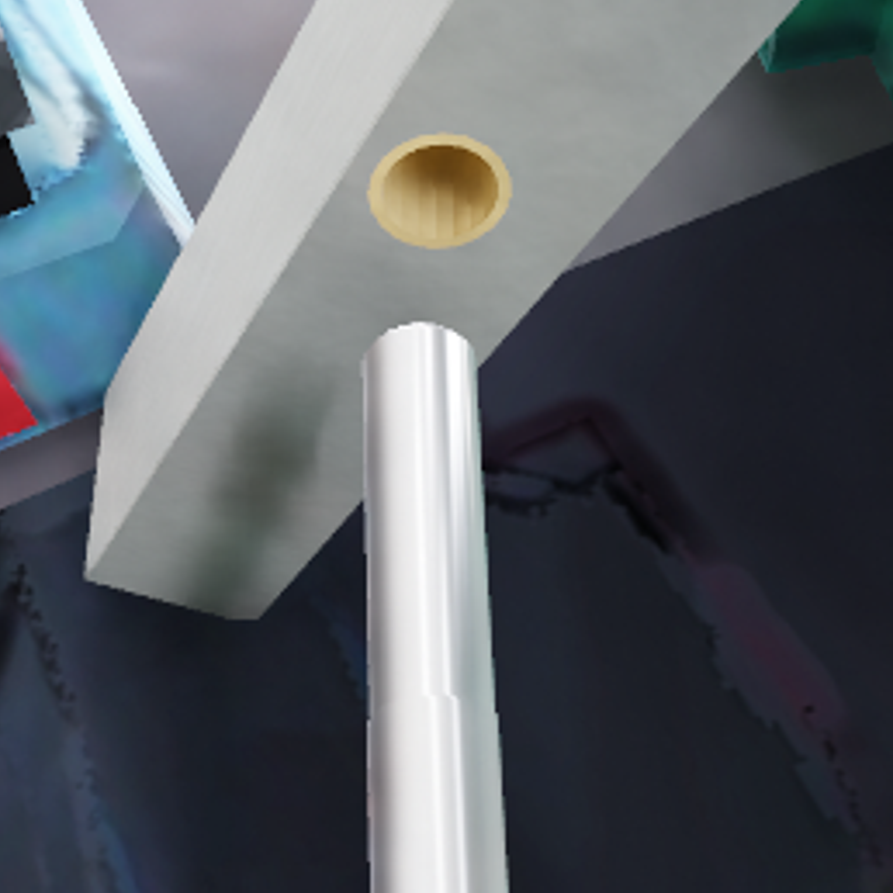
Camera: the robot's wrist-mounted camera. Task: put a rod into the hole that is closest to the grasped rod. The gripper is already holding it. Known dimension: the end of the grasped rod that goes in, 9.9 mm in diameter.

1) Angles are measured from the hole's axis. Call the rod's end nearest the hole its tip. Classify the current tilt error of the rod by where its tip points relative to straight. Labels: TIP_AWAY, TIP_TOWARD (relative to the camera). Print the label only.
TIP_TOWARD
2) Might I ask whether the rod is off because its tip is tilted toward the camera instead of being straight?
Yes
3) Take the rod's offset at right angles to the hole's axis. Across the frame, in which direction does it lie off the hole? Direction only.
left
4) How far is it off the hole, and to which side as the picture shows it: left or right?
2.3 mm to the left
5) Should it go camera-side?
No.
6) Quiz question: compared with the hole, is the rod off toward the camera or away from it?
Toward it
